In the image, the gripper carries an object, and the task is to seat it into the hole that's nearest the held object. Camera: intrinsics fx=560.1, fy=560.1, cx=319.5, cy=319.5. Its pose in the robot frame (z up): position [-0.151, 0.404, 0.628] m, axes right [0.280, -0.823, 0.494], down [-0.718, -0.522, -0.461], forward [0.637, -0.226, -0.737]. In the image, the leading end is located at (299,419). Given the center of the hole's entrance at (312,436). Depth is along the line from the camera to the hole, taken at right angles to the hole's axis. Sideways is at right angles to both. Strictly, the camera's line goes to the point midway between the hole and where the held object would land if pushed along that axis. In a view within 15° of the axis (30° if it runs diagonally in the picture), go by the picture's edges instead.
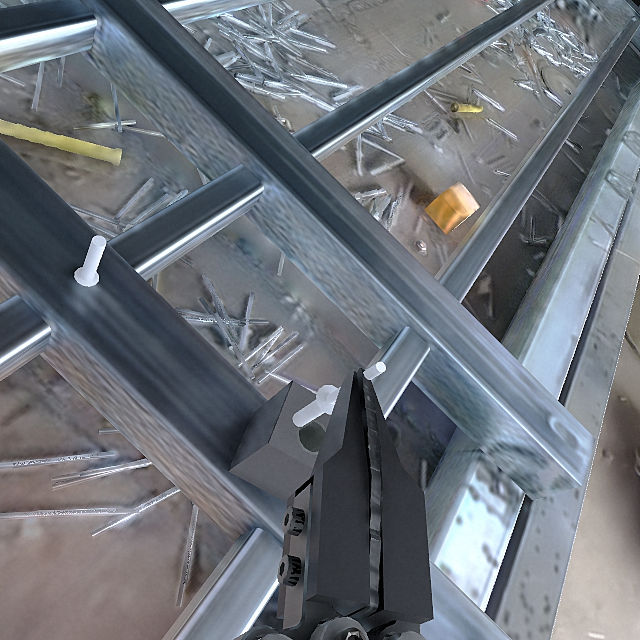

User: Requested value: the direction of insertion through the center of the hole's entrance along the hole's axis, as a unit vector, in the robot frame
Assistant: [0.00, 0.00, -1.00]
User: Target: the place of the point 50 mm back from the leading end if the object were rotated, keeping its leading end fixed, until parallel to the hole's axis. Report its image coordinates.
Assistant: (388,356)
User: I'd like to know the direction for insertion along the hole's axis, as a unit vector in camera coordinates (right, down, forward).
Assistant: [-0.49, 0.46, 0.74]
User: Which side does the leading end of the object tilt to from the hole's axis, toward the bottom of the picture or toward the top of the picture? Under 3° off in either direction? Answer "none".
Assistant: none
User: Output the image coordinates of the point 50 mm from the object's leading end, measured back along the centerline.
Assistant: (372,371)
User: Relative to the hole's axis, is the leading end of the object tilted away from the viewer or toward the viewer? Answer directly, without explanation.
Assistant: Away
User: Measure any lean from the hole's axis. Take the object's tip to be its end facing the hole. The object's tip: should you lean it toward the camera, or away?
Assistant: toward
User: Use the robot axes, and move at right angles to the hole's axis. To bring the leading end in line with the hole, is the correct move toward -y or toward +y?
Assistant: -y
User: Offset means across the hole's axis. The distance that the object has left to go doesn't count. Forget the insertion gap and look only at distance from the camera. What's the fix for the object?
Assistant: Move it away from the camera.
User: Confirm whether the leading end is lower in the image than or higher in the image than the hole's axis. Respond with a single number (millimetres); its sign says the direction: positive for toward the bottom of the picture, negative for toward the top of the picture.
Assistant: -7.2
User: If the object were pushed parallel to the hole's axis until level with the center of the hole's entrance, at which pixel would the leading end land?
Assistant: (286,428)
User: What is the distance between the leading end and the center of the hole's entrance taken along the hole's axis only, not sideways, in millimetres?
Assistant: 9.4 mm
